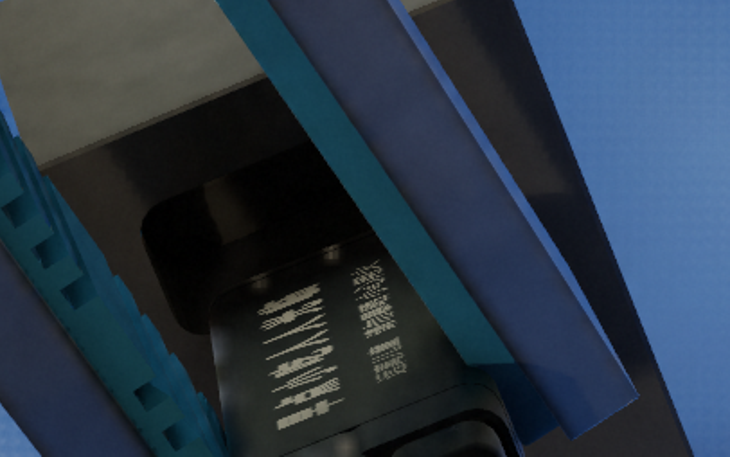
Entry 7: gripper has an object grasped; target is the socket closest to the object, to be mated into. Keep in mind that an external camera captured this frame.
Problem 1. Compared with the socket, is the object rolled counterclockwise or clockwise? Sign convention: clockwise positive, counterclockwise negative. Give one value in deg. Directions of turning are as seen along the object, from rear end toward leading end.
0
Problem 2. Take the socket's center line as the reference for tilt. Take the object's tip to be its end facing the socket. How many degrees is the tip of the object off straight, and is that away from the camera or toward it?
10°, away from the camera
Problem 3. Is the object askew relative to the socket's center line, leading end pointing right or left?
right
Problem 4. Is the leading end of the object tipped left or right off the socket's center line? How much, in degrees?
right, 2°
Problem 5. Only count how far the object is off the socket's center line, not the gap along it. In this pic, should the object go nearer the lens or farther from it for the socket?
Nearer
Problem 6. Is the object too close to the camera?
No.
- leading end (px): (343, 311)
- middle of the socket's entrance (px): (283, 227)
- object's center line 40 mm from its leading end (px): (369, 425)
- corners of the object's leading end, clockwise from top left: (198, 296), (438, 200), (488, 326), (249, 422)
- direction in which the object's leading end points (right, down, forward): [-0.14, -0.14, 0.98]
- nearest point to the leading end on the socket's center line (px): (289, 241)
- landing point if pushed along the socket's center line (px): (337, 297)
